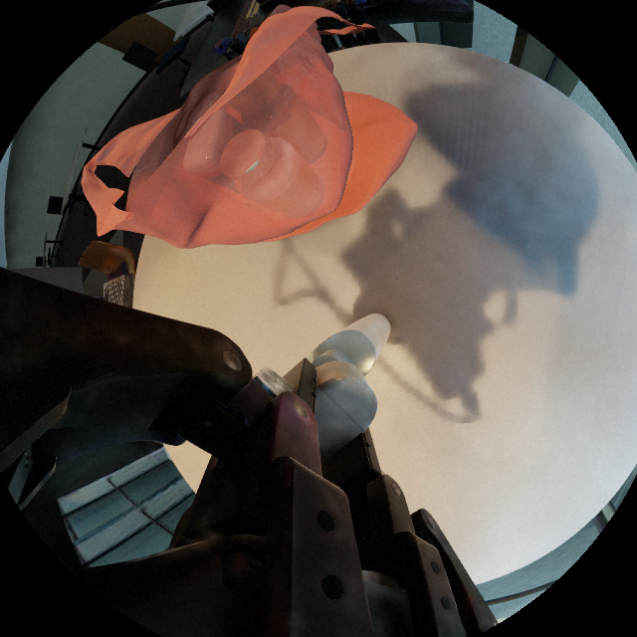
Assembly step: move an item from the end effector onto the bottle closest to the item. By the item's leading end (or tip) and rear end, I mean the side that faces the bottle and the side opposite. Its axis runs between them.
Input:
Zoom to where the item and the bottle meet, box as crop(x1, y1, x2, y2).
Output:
crop(240, 320, 380, 460)
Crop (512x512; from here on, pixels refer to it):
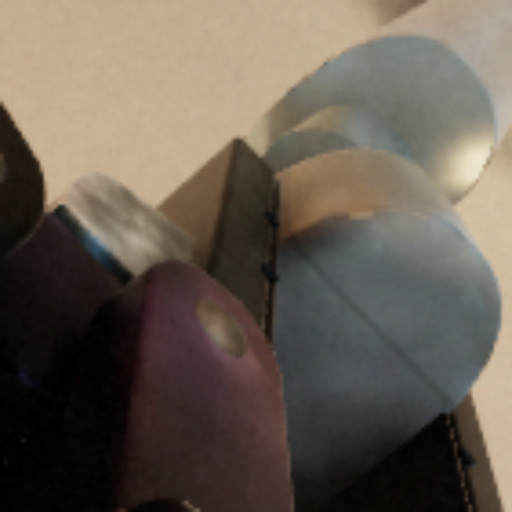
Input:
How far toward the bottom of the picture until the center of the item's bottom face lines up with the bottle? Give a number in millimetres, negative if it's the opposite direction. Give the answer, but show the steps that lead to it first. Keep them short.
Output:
Leading end at (287,307), bottle at (318,196)
Gap along the axis ≈ 13.8 mm
Pushed straight on, it lands at (325,262)
Its miss has a component of 65.1 px toward the bottom of the picture
Scale that way ≈ 7.12 px/mm
Offset = 65.1 / 7.12 = 9.1 mm
Final answer: -9.1
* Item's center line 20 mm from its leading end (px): (293,393)
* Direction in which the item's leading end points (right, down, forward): [-0.03, -0.09, 1.00]
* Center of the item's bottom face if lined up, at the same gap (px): (279,234)
